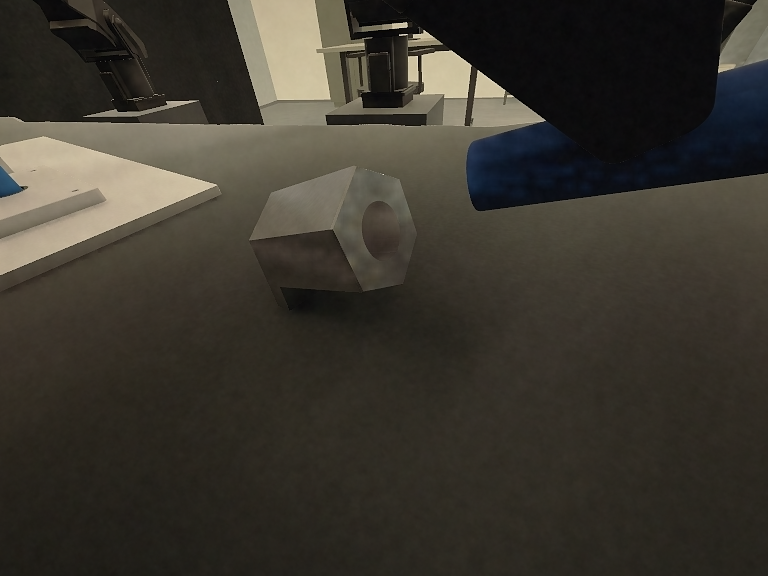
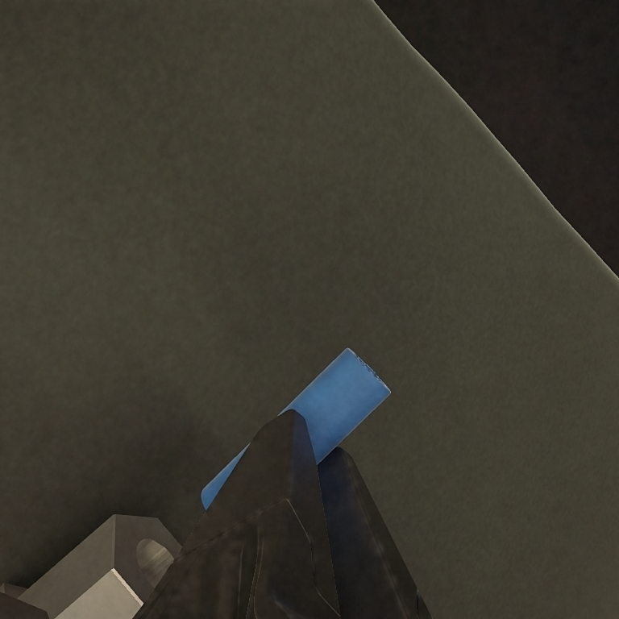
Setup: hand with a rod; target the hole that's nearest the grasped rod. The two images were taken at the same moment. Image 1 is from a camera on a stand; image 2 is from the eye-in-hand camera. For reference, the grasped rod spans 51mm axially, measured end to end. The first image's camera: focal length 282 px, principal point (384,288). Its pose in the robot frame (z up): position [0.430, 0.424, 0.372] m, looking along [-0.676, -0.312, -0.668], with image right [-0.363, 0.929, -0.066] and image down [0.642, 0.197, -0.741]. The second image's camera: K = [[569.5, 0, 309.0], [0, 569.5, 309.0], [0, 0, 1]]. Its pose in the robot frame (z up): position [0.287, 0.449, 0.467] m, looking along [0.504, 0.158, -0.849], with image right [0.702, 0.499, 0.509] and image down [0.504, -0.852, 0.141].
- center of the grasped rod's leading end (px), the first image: (472,178)
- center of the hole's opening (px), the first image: (382,231)
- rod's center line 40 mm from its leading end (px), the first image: (759,121)
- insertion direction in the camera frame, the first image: [-0.78, -0.04, 0.63]
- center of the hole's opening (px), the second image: (160,566)
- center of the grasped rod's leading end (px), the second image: (220,515)
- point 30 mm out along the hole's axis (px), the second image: (246,493)
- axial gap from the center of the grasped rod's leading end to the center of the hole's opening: 2.50 cm
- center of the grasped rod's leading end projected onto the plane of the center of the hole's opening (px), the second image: (143,580)
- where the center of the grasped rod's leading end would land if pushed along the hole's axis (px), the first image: (383,196)

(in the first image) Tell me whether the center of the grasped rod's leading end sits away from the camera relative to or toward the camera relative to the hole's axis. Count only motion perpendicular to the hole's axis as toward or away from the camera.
away

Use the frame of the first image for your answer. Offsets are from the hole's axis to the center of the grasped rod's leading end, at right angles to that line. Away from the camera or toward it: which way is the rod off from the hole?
away

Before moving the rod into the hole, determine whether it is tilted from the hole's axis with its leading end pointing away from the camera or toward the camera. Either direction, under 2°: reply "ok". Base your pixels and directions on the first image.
toward

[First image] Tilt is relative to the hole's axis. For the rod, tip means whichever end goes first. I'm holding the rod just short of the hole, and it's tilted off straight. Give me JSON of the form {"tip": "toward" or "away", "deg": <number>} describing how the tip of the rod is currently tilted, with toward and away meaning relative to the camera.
{"tip": "toward", "deg": 4}

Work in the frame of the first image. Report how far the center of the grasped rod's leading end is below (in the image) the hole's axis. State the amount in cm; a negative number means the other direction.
-0.92

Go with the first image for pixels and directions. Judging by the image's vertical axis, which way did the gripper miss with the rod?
Up

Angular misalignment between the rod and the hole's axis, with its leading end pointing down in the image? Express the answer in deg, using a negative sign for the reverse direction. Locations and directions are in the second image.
4

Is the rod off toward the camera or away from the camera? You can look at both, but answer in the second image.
toward the camera

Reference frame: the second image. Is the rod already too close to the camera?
Yes
